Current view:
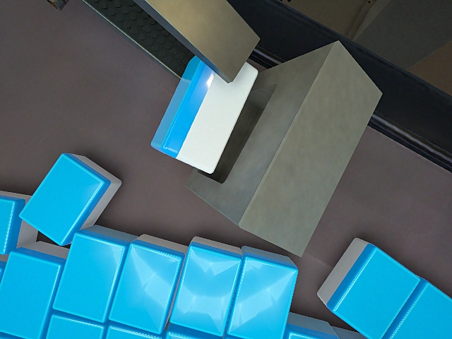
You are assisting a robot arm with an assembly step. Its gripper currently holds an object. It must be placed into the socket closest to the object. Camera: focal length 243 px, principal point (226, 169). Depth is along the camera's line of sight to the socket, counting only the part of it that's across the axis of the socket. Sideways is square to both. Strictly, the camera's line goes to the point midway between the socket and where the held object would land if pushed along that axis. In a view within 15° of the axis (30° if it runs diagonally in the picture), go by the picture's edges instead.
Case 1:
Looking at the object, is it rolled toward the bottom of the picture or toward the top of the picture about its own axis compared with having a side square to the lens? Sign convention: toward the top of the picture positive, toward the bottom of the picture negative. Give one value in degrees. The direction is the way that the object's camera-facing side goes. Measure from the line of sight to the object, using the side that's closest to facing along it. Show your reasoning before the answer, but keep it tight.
Across its leading end, its midline runs from (200, 169) to (241, 78)
Square to the camera, that would run from (197, 167) to (246, 77)
So it's rolled about 13° toward the top of the picture
Answer: 13

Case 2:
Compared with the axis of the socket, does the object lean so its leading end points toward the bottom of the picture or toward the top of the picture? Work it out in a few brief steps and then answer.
Leading end at (221, 123)
20 mm back along its center line: (186, 103)
If it were straight, that would be at (188, 100)
The difference has a component of 3.9 px toward the bottom of the picture
At about 2.13 px/mm, that's 3.9 / 2.13 = 1.8 mm
Its tail end leans asin(1.8 / 20) = 5° that way, so its leading end points toward the top of the picture
Answer: Up
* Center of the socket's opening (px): (232, 132)
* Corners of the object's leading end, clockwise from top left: (227, 84), (260, 69), (213, 175), (190, 165)
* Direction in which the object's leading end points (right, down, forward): [0.82, 0.39, 0.42]
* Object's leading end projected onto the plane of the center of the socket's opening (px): (232, 131)
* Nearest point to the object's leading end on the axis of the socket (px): (221, 124)
